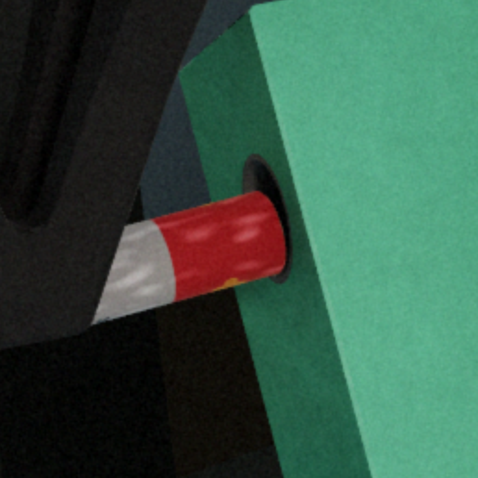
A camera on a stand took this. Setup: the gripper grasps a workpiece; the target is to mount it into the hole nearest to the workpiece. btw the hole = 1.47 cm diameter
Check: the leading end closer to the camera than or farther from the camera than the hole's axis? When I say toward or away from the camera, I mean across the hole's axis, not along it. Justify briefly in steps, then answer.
Leading end at (278, 229), hole at (266, 218)
Gap along the axis ≈ 0.5 mm
Pushed straight in, it lands at (283, 228)
Its miss has a component of 13.9 px closer to the camera
Scale that way ≈ 2.66 px/mm
Offset = 13.9 / 2.66 = 5.2 mm
=> Closer
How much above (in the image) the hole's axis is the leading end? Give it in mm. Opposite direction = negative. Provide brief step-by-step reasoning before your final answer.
Leading end at (278, 229), hole at (266, 218)
Gap along the axis ≈ 0.5 mm
Pushed straight in, it lands at (283, 228)
Its miss has a component of 12.5 px down in the image
Scale that way ≈ 8.18 px/mm
Offset = 12.5 / 8.18 = 1.5 mm
=> -1.5
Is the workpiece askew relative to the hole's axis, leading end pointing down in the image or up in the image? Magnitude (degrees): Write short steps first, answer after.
Leading end at (278, 229)
20 mm back along its center line: (125, 270)
If it were straight, that would be at (124, 262)
The difference has a component of 8.0 px down in the image
At about 8.32 px/mm, that's 8.0 / 8.32 = 1.0 mm
Its tail end leans asin(1.0 / 20) = 3° that way, so its leading end points up in the image
=> Up, 3°
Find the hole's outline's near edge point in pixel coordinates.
(286, 214)
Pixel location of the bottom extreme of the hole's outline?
(279, 277)
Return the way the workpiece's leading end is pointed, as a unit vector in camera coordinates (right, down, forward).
[0.94, -0.25, 0.23]
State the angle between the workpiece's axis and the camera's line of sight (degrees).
73°
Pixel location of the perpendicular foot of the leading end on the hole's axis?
(262, 219)
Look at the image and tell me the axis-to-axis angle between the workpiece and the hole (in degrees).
3°
